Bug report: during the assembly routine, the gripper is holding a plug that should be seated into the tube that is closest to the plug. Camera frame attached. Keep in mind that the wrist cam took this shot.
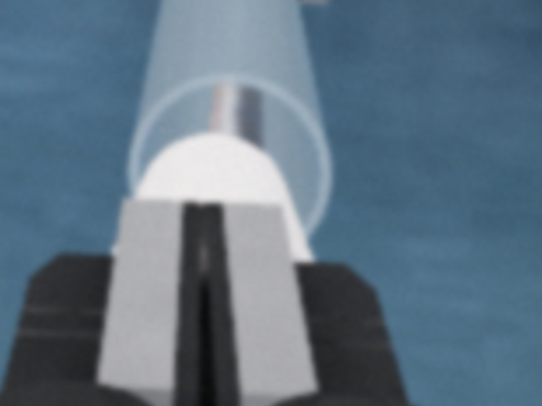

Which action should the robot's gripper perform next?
Swing the plug's rear end 8° toward the camera, pivoting on its leading end. Shift the plug 1.7 mm right and 1.6 mm toward the camera. Then push it straight in.
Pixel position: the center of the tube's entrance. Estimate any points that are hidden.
(229, 175)
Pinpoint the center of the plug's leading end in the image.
(213, 202)
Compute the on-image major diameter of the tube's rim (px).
180 px
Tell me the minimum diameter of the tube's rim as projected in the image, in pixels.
176 px
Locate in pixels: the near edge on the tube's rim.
(229, 85)
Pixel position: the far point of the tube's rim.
(229, 264)
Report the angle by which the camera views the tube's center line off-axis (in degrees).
16°
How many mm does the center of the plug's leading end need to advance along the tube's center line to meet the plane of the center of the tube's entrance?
4.1 mm
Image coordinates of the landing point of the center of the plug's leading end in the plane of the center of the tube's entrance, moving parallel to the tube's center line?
(213, 190)
